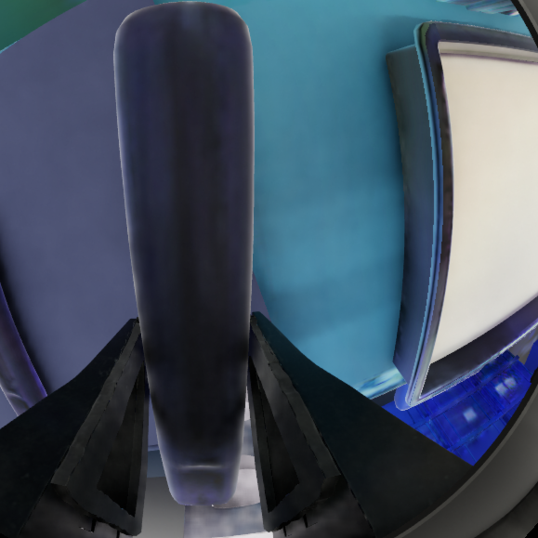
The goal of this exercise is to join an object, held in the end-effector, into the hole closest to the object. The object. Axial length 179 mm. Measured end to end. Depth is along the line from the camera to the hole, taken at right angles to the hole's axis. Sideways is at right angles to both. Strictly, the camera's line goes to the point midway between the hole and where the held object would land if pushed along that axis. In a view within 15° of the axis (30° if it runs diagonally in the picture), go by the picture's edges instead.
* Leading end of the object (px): (202, 482)
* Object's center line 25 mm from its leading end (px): (201, 458)
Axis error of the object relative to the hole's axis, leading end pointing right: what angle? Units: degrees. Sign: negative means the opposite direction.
-12
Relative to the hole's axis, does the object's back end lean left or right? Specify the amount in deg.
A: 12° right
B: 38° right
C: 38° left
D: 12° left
A
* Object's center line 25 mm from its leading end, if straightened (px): (188, 460)
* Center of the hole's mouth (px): (236, 482)
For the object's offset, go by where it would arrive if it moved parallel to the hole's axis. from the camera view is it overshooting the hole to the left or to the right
to the left
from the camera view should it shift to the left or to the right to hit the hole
to the right
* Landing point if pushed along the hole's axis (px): (206, 487)
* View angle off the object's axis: 26°
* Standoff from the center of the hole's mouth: 7.9 mm
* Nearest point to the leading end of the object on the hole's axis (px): (233, 476)
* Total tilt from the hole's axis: 13°
